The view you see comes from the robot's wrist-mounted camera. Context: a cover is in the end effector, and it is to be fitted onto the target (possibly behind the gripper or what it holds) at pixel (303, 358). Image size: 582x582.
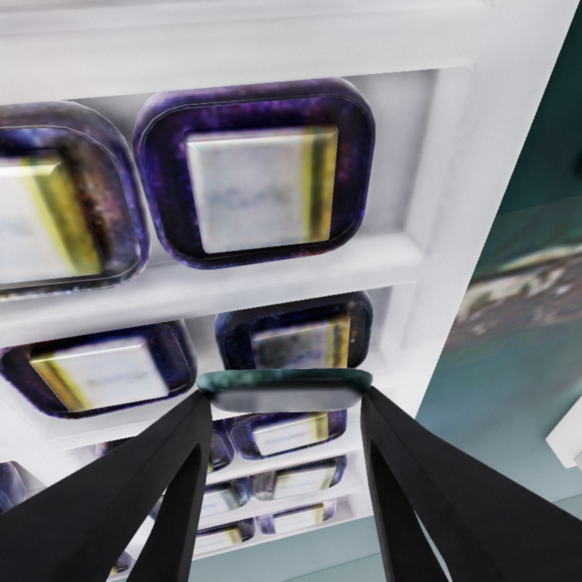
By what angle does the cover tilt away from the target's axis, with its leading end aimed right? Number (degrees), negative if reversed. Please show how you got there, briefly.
Leading end at [285, 387]
10 mm back along its center line: [285, 424]
If it were straight, that would be at [293, 419]
The difference has a component of 8.7 px left
At about 3.74 px/mm, that's 8.7 / 3.74 = 2.3 mm
Its back end leans asin(2.3 / 10) = 13° that way, so its leading end points right
=> 13

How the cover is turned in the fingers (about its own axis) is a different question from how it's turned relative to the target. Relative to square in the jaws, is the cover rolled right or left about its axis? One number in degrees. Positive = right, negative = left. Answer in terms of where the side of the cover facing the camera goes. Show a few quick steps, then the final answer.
Across its leading end, its midline runs from [203, 389] to [367, 385]
Square in the fingers, that would run from [203, 389] to [367, 385]
So it's rolled about 0°
=> 0

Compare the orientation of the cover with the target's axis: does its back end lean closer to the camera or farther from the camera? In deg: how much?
18° farther

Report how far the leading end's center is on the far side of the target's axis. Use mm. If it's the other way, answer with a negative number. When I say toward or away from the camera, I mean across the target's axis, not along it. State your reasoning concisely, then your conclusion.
Leading end at [285, 387], target at [303, 358]
Gap along the axis ≈ 9.4 mm
Pushed straight on, it lands at [278, 360]
Its miss has a component of 4.1 px closer to the camera
Scale that way ≈ 1.94 px/mm
Offset = 4.1 / 1.94 = 2.1 mm
=> -2.1

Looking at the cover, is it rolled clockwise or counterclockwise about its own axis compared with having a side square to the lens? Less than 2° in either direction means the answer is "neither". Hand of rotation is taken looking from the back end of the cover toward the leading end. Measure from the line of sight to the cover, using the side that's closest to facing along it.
neither
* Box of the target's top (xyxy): [250, 319, 352, 392]
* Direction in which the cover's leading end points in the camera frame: [-0.02, -0.89, 0.45]
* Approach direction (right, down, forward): [-0.21, -0.68, 0.70]
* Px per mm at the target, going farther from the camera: 1.9
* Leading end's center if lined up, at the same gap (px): [311, 384]
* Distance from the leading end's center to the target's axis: 7.7 mm
